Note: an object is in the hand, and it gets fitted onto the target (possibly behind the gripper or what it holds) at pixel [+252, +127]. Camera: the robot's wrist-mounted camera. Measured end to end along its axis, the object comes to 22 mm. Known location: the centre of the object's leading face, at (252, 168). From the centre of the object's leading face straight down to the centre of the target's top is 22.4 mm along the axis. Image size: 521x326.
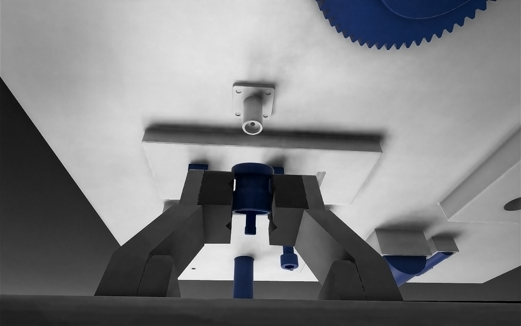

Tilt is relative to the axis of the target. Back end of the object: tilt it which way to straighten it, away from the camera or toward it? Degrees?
Toward the camera, 23°
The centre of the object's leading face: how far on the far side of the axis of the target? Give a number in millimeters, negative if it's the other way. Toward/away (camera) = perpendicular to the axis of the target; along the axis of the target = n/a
-2
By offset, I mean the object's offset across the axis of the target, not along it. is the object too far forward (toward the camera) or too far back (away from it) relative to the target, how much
too far forward, 2 mm
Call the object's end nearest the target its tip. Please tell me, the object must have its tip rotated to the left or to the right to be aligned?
To the left.
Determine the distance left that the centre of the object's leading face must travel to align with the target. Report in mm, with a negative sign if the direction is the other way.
0
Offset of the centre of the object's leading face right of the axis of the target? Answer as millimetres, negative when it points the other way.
0
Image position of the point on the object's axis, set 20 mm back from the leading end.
(250, 228)
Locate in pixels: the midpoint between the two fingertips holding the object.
(251, 184)
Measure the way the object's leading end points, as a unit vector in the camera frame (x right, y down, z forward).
[0.03, -0.96, 0.29]
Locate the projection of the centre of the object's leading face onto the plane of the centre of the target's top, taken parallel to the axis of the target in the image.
(253, 123)
